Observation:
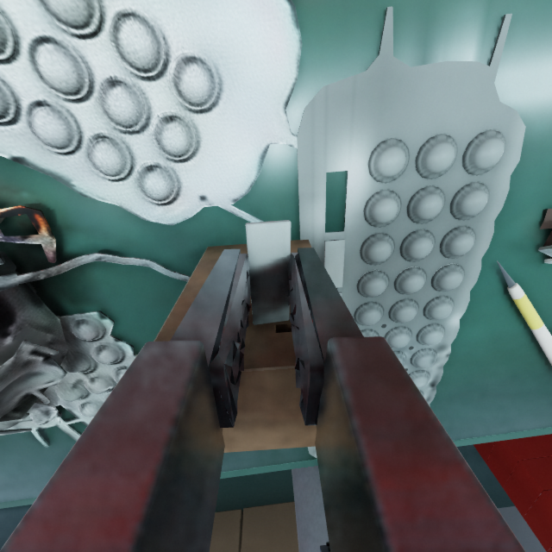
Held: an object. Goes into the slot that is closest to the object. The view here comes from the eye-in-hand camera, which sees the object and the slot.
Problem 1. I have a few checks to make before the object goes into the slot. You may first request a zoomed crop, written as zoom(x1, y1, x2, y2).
zoom(190, 200, 360, 370)
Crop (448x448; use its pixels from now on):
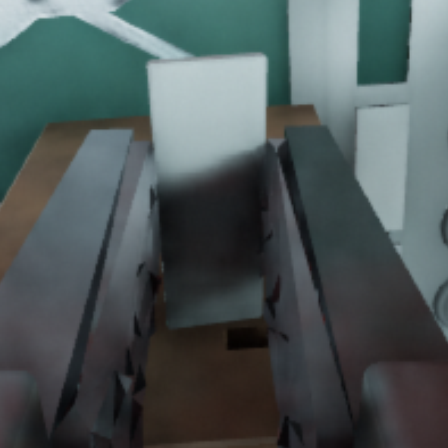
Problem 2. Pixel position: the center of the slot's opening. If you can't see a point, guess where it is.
x=282, y=335
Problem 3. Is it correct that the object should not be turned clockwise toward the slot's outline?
No
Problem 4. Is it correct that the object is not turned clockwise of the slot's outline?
Yes
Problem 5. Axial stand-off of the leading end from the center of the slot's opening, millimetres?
0.3 mm
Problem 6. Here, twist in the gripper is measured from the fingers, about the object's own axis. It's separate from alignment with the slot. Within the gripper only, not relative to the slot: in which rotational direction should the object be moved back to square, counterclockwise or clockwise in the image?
Clockwise
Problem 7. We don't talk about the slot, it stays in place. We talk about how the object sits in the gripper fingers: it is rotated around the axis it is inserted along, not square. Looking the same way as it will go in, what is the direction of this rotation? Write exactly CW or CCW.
CCW
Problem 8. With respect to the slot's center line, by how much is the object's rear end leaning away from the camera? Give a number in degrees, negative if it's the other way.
-1
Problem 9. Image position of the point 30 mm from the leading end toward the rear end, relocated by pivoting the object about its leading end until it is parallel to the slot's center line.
x=190, y=76
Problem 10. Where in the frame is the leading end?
x=214, y=320
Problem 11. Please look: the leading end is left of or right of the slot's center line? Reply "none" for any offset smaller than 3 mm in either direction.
left
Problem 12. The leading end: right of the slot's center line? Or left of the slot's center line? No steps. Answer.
left
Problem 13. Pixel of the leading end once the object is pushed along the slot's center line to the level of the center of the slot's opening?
x=215, y=322
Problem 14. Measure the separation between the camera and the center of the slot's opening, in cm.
7.7 cm
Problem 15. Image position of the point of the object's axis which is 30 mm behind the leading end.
x=207, y=78
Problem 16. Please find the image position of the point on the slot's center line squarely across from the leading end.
x=282, y=333
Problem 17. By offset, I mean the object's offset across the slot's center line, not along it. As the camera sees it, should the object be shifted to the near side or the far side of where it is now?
the near side
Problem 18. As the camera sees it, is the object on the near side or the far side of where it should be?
the far side
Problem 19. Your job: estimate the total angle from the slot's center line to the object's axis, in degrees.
3 degrees
